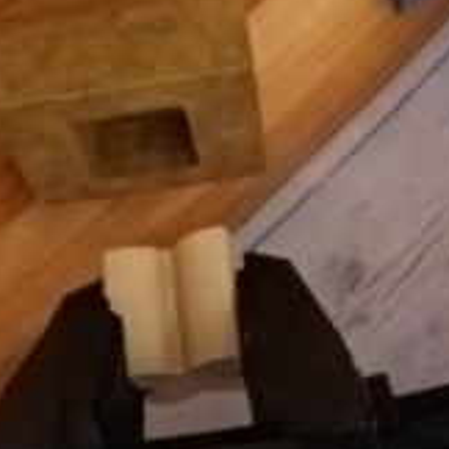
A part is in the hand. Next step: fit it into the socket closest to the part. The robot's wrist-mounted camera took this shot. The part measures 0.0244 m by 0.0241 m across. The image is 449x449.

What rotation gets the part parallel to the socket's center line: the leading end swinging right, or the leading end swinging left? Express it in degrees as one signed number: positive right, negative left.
0.8
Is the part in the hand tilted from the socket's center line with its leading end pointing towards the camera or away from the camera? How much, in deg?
0.2° towards
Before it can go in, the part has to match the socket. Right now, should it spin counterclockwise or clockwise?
clockwise
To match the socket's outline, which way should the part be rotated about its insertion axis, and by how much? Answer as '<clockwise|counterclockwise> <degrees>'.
clockwise 9.0
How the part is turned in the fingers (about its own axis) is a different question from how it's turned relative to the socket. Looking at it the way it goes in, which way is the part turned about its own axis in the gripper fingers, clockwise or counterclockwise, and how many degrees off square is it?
8.5° counterclockwise
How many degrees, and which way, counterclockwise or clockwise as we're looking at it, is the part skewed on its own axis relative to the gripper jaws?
8.5 degrees counterclockwise
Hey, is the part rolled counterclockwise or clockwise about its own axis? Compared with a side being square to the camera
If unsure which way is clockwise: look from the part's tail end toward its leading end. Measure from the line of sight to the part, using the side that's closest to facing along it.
Counterclockwise
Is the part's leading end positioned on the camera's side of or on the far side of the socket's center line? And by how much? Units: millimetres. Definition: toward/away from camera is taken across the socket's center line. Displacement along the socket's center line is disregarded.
4 mm to the camera's side
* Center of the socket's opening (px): (136, 145)
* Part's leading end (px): (180, 261)
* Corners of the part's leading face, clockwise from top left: (98, 251), (223, 223), (254, 269), (143, 293)
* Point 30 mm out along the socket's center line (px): (144, 267)
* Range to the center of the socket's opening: 17.6 cm
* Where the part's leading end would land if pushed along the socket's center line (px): (168, 133)
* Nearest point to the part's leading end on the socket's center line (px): (144, 272)
